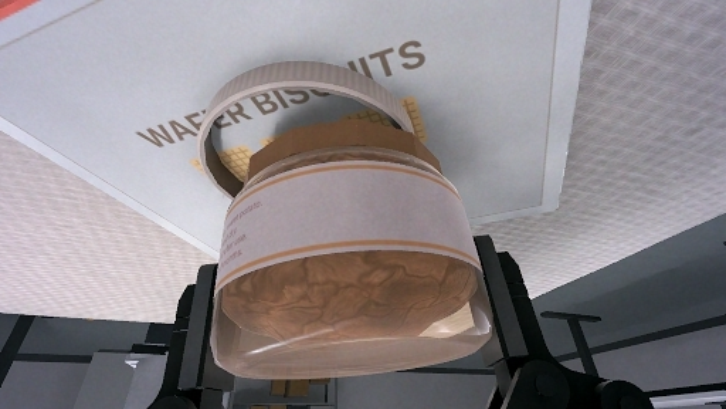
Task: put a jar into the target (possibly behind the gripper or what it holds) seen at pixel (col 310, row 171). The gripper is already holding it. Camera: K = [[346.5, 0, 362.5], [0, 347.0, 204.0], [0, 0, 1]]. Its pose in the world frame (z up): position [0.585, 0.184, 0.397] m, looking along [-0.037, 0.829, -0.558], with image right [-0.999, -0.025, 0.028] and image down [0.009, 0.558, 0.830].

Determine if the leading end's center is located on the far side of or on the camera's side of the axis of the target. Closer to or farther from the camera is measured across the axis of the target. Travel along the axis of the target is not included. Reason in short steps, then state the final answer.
Leading end at [343, 189], target at [310, 171]
Gap along the axis ≈ 5.2 mm
Pushed straight in, it lands at [343, 179]
Its miss has a component of 5.9 px away from the camera
Scale that way ≈ 1.58 px/mm
Offset = 5.9 / 1.58 = 3.7 mm
Answer: Far side

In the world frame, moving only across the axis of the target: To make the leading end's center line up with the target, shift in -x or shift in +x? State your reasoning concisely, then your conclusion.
Move right ≈ -13.2 mm, along [-1.00, 0.08, 0.00]
Move away from the camera ≈ -3.7 mm, along [0.08, 1.00, 0.00]
x: -13.2 × -1.0 + -3.7 × 0.08 = 12.9 mm
Answer: +x

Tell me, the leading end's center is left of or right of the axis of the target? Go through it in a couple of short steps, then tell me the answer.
Leading end at [343, 189], target at [310, 171]
Gap along the axis ≈ 5.2 mm
Pushed straight in, it lands at [343, 179]
Its miss has a component of 33.4 px right
Scale that way ≈ 2.53 px/mm
Offset = 33.4 / 2.53 = 13.2 mm
Answer: Right

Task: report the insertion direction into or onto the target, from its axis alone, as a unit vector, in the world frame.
[0.00, 0.00, -1.00]

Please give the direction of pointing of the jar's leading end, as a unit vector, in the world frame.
[0.06, -0.04, -1.00]

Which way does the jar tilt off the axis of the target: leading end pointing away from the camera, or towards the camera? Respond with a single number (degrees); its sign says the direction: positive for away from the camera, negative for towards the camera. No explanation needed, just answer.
-2

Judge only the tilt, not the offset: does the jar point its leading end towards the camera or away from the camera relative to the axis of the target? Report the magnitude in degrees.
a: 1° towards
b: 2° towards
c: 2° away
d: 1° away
b

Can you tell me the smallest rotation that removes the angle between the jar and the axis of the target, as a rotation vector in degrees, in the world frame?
[3, 3, 0]

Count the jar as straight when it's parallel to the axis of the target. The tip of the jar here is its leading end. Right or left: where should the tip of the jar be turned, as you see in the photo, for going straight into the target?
right

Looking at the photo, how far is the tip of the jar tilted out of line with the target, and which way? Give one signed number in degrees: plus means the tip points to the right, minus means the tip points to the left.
-4°

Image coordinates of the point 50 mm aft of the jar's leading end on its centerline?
[352, 319]

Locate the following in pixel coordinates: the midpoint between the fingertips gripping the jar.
[346, 247]

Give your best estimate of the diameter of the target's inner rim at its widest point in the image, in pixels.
206 px

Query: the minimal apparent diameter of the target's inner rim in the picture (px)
131 px

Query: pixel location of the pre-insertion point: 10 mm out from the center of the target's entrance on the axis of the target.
[309, 192]

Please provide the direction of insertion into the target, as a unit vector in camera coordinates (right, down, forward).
[-0.03, -0.83, 0.56]

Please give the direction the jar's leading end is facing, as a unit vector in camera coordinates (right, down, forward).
[-0.09, -0.85, 0.52]

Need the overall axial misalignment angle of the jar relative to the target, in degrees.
4°
